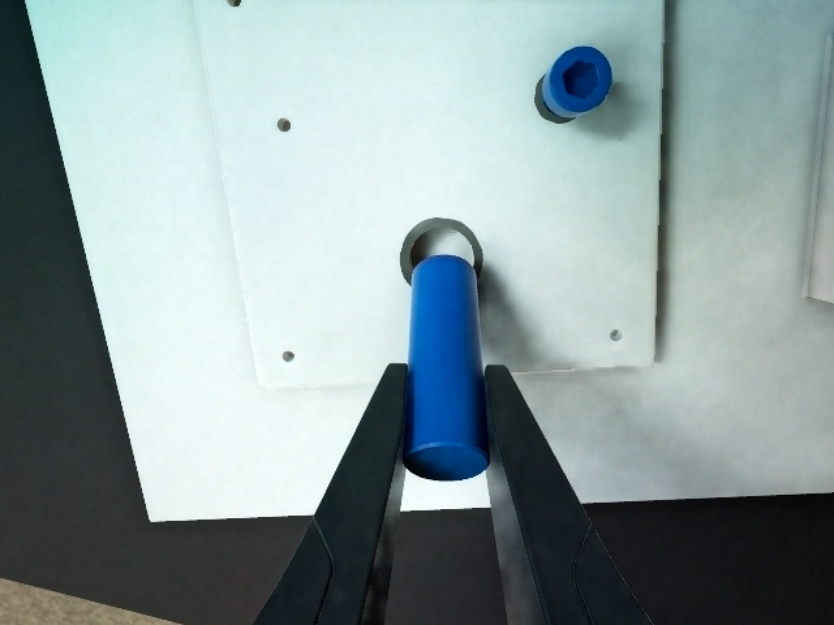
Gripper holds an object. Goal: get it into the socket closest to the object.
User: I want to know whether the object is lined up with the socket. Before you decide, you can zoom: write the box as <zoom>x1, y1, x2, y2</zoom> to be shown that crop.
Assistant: <zoom>160, 100, 630, 570</zoom>
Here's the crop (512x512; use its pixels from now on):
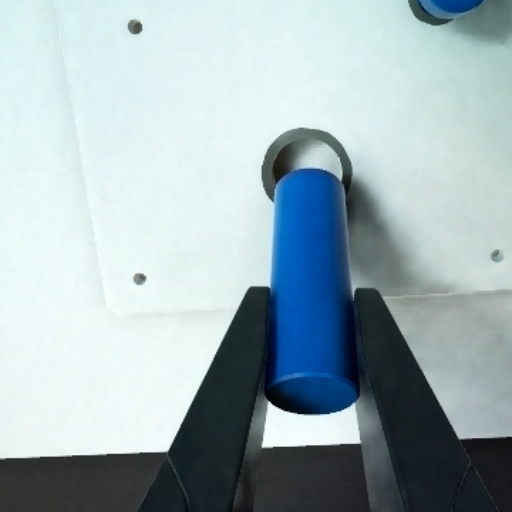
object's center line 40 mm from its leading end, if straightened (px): (310, 233)
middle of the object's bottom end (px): (309, 192)
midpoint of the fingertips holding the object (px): (303, 299)
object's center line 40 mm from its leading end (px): (311, 347)

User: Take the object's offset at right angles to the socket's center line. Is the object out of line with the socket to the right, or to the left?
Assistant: right
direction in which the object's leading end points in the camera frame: [0.03, -0.74, 0.67]
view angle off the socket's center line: 7°

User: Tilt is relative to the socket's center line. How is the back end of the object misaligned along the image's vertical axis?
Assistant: Tilted down

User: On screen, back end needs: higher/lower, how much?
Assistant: Higher, 35°

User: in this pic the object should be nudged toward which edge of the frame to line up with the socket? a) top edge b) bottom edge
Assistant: a

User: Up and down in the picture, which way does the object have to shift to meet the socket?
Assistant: Up
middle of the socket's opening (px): (306, 174)
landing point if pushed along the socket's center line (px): (309, 187)
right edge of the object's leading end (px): (344, 192)

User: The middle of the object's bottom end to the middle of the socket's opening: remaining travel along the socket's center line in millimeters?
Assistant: Hard to tell when looking along the axis: roughly 4 to 18 mm. A side view would help.

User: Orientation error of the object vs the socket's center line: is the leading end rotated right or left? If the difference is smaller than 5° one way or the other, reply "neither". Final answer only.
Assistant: neither
